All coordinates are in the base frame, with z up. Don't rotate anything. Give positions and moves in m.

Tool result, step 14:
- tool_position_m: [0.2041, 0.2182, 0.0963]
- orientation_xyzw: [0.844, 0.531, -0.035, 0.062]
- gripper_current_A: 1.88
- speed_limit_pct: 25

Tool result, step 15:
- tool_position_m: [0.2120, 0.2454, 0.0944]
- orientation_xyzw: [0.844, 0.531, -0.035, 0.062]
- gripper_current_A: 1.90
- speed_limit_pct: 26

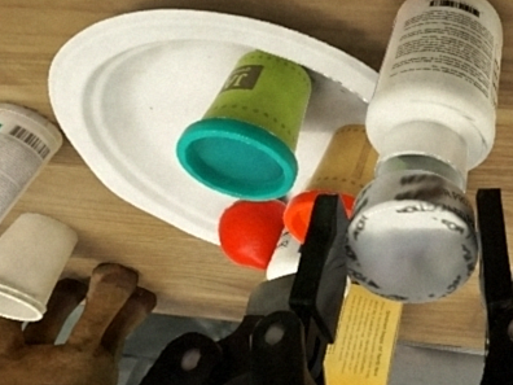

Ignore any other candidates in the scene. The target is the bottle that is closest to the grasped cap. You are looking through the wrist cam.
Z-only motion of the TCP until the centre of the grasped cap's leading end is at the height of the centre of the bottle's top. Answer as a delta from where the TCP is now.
[0.0000, 0.0000, -0.0134]
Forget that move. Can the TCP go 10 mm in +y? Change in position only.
[0.0000, 0.0100, 0.0000]
